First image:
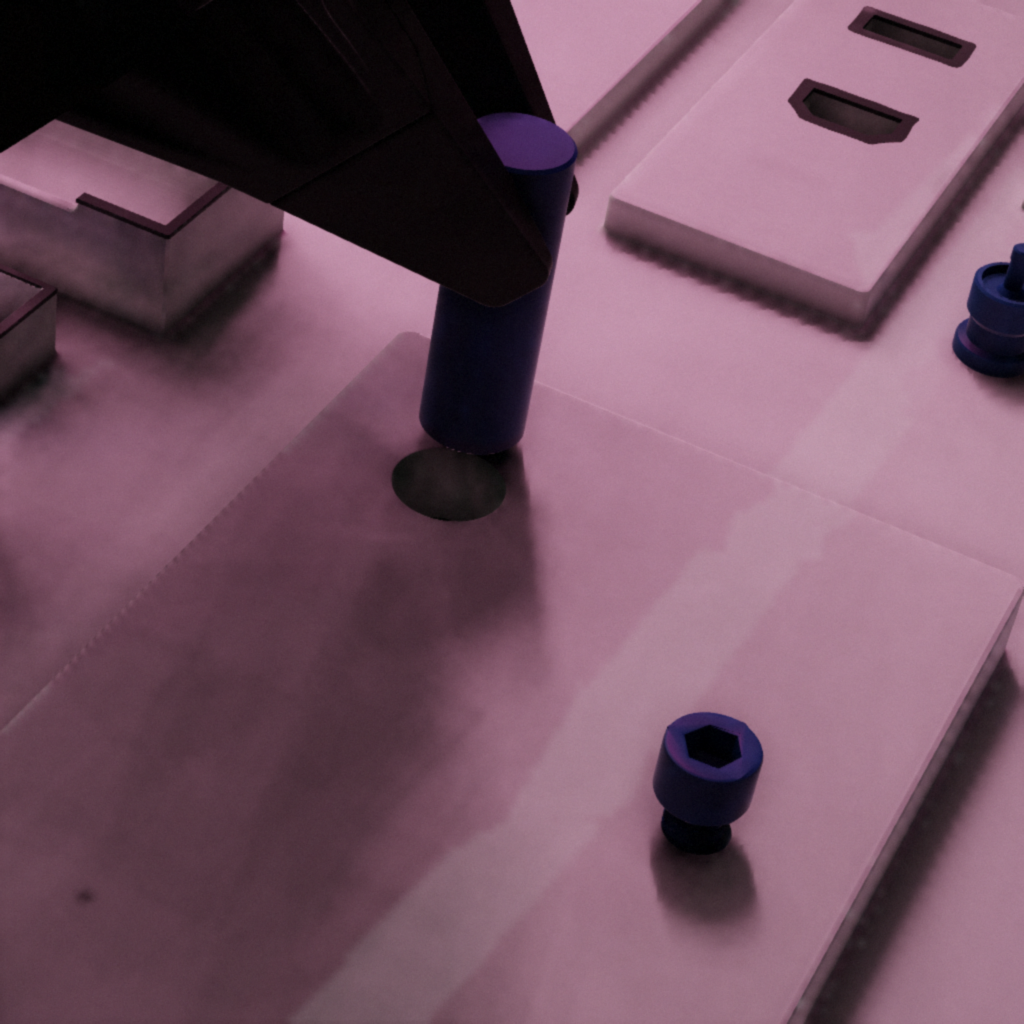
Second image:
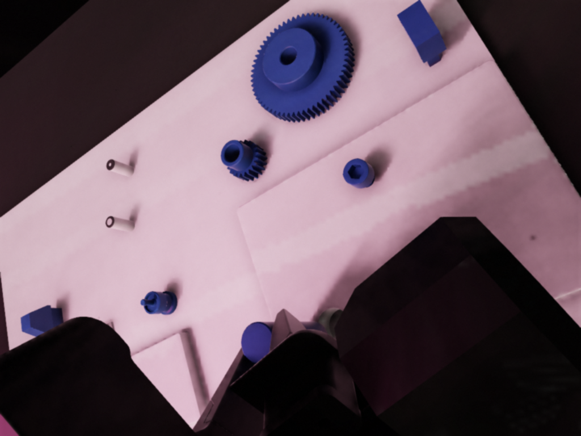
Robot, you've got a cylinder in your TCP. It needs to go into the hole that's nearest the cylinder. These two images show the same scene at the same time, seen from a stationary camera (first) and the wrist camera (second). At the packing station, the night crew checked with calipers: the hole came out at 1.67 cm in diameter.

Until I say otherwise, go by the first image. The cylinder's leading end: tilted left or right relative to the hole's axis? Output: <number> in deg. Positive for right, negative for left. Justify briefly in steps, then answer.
Leading end at (471, 423)
30 mm back along its center line: (501, 257)
If it were straight, that would be at (497, 258)
The difference has a component of 4.2 px right
At about 7.01 px/mm, that's 4.2 / 7.01 = 0.6 mm
Its tail end leans asin(0.6 / 30) = 1° that way, so its leading end points left
=> -1

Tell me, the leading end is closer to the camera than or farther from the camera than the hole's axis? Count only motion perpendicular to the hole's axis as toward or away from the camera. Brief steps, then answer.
The first image: leading end at (471, 423), hole at (448, 483)
The second image: leading end at (313, 338), hole at (333, 325)
Let g be the gap along the axis, d the offset away from the first image's camera, and s the offset to the right in the first image
s ≈ 2.0 mm
In the first image it looks 9.4 mm out along the axis: 0.78 g + 0.63 d = 9.4
In the second image it looks 5.5 mm across the axis (down is positive): 0.66 d - 0.75 s = 5.5
Solving: g = 3.5 mm, d = 10.6 mm
=> farther
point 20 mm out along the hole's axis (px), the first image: (465, 375)
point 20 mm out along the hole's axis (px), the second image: (315, 326)
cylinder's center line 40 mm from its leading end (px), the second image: (269, 341)
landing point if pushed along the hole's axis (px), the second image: (316, 338)
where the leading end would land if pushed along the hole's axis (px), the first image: (468, 442)

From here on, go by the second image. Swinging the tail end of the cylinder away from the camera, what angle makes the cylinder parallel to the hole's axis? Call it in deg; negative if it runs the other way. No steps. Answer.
-1

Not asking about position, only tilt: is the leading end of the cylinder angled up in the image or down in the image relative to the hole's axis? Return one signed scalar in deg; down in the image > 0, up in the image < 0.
0

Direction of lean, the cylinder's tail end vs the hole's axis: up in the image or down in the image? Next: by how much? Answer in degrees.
0°
